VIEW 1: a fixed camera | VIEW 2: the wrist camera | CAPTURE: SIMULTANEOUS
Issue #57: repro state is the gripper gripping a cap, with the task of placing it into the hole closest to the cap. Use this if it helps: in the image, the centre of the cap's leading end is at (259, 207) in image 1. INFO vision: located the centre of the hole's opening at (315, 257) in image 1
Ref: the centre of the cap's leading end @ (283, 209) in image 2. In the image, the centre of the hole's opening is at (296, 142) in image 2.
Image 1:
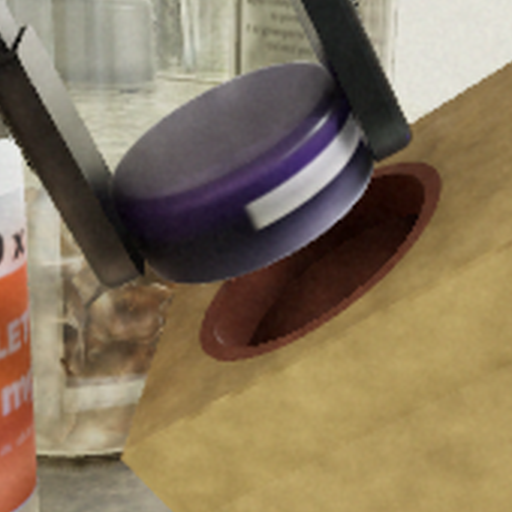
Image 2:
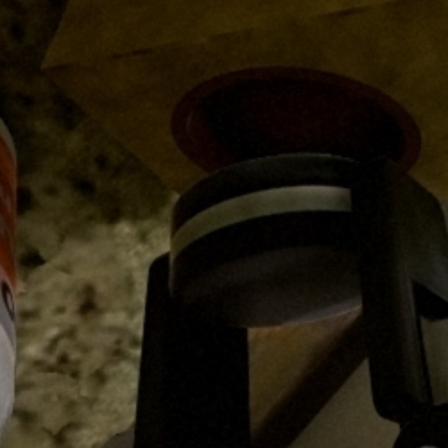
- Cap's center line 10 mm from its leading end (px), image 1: (232, 154)
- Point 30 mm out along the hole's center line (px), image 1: (204, 113)
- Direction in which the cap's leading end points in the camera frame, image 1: [0.43, 0.73, 0.53]
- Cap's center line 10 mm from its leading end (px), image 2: (288, 262)
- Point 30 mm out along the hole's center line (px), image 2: (277, 301)
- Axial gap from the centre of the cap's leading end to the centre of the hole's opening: 12.9 mm
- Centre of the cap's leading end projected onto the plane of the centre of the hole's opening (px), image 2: (290, 147)
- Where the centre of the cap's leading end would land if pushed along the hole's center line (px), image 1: (305, 267)
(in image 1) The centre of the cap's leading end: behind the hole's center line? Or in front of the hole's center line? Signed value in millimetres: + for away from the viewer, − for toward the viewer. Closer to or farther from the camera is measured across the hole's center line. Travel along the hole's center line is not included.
-0.8
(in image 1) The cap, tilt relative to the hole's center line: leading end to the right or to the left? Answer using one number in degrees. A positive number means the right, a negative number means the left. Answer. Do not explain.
-9
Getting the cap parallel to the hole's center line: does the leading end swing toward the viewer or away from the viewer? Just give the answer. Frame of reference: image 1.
Toward
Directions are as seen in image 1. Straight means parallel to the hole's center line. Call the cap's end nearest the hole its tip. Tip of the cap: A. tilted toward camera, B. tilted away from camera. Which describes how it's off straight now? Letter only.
B
